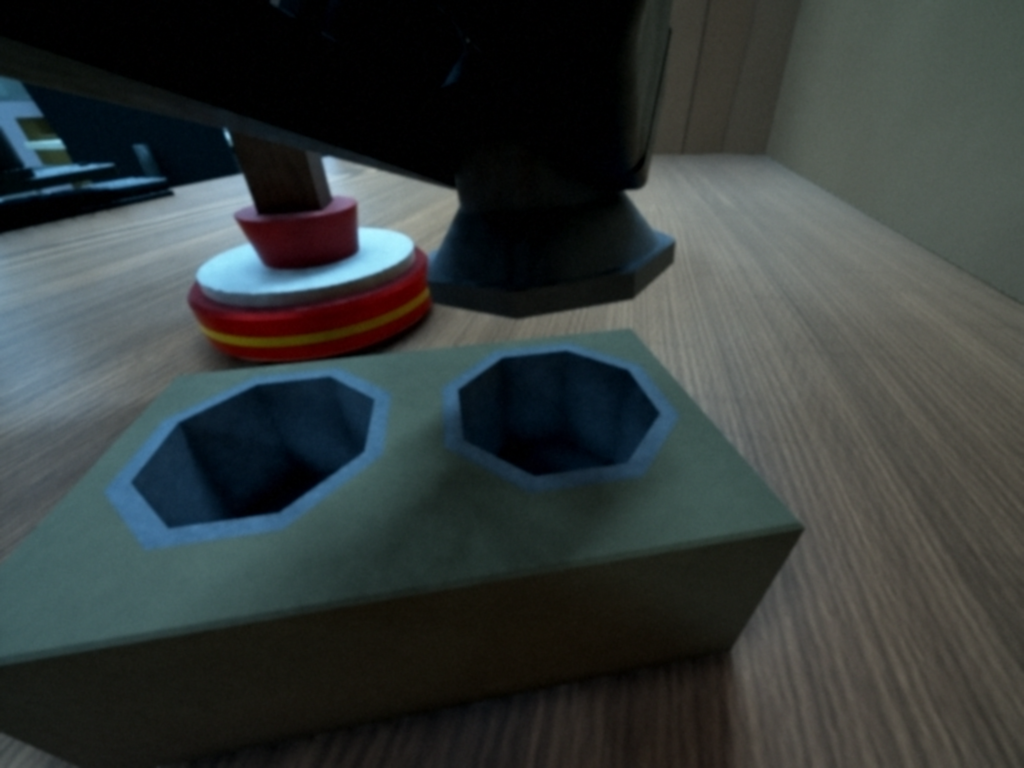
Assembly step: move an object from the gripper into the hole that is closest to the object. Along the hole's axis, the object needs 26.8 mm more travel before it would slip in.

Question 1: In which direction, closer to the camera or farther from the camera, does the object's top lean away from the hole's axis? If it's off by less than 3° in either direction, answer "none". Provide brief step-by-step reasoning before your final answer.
Leading end at (544, 270)
20 mm back along its center line: (533, 128)
If it were straight, that would be at (546, 127)
The difference has a component of 0.4 px farther from the camera
At about 0.5 px/mm, that's 0.4 / 0.5 = 0.8 mm
Its top leans asin(0.8 / 20) = 2° that way, so its leading end points closer to the camera
Final answer: none
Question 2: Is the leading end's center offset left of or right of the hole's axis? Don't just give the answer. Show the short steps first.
Leading end at (544, 270), hole at (553, 400)
Gap along the axis ≈ 26.8 mm
Pushed straight in, it lands at (542, 399)
Its miss has a component of 11.4 px left
Scale that way ≈ 4.97 px/mm
Offset = 11.4 / 4.97 = 2.3 mm
Final answer: left
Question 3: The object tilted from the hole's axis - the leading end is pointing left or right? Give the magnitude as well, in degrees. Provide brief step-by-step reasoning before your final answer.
Leading end at (544, 270)
20 mm back along its center line: (533, 128)
If it were straight, that would be at (546, 127)
The difference has a component of 12.9 px left
At about 7.25 px/mm, that's 12.9 / 7.25 = 1.8 mm
Its top leans asin(1.8 / 20) = 5° that way, so its leading end points right
Final answer: 5° right
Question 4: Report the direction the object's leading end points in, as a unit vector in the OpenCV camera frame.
[0.12, 0.84, 0.53]
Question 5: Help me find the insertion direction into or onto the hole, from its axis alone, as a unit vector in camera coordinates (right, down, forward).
[0.03, 0.82, 0.57]
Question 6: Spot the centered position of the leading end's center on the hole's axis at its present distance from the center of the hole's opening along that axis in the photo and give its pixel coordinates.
(558, 270)
